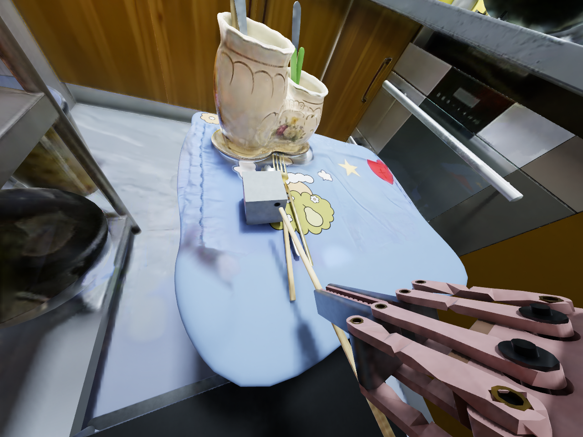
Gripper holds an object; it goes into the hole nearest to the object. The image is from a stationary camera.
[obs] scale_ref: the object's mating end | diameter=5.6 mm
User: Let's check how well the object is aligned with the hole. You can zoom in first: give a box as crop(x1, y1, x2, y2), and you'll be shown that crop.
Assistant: crop(220, 170, 320, 270)
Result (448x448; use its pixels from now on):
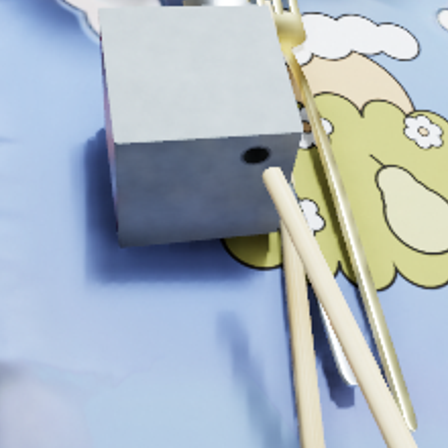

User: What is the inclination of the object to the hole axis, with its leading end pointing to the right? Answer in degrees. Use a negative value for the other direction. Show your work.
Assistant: Leading end at (270, 171)
50 mm back along its center line: (348, 334)
If it were straight, that would be at (313, 345)
The difference has a component of 36.8 px to the right
At about 4.33 px/mm, that's 36.8 / 4.33 = 8.5 mm
Its rear end leans asin(8.5 / 50) = 10° that way, so its leading end points to the left
Final answer: -10

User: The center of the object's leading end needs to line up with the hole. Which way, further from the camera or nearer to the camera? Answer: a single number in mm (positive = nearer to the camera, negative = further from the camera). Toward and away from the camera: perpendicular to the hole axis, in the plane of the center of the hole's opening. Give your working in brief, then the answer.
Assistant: Leading end at (270, 171), hole at (255, 155)
Gap along the axis ≈ 10.2 mm
Pushed straight in, it lands at (263, 141)
Its miss has a component of 12.0 px nearer to the camera
Scale that way ≈ 2.2 px/mm
Offset = 12.0 / 2.2 = 5.5 mm
Final answer: -5.5

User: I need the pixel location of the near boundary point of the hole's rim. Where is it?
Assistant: (253, 147)

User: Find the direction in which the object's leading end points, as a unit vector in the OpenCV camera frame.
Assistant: [-0.39, -0.78, 0.48]
